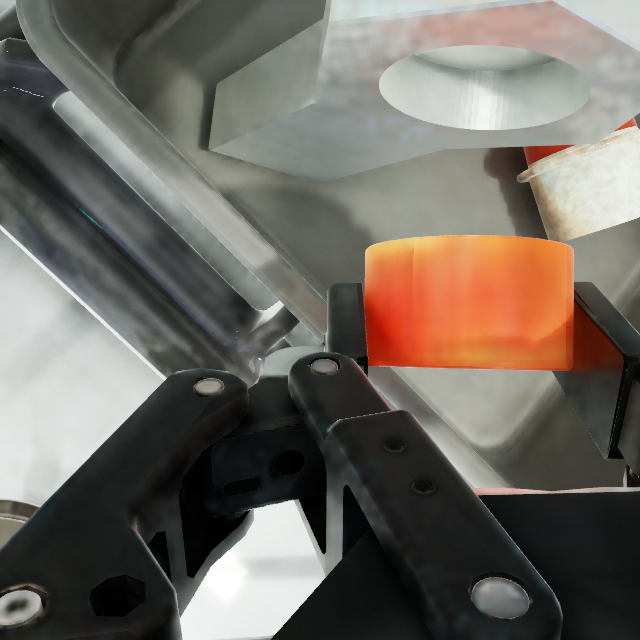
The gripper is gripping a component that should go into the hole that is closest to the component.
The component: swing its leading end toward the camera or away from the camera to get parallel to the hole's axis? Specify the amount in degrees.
Away, 3°
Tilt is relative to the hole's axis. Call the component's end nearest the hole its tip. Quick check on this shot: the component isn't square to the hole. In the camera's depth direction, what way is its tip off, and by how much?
Toward the camera, 3°
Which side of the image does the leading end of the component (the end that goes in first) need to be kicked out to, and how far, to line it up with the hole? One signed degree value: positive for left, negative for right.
-5°
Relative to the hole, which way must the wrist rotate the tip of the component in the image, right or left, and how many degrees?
Right, 5 degrees
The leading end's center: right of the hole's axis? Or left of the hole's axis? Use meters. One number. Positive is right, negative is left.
0.0001
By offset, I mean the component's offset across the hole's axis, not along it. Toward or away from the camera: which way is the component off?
Away from the camera
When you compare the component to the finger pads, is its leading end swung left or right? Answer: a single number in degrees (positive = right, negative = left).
1
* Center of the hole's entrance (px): (481, 93)
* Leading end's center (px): (467, 250)
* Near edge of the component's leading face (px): (469, 234)
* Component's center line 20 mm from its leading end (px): (465, 345)
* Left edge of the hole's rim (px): (379, 88)
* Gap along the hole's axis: 0.0338 m
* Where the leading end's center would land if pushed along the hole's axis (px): (482, 96)
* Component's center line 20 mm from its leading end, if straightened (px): (457, 345)
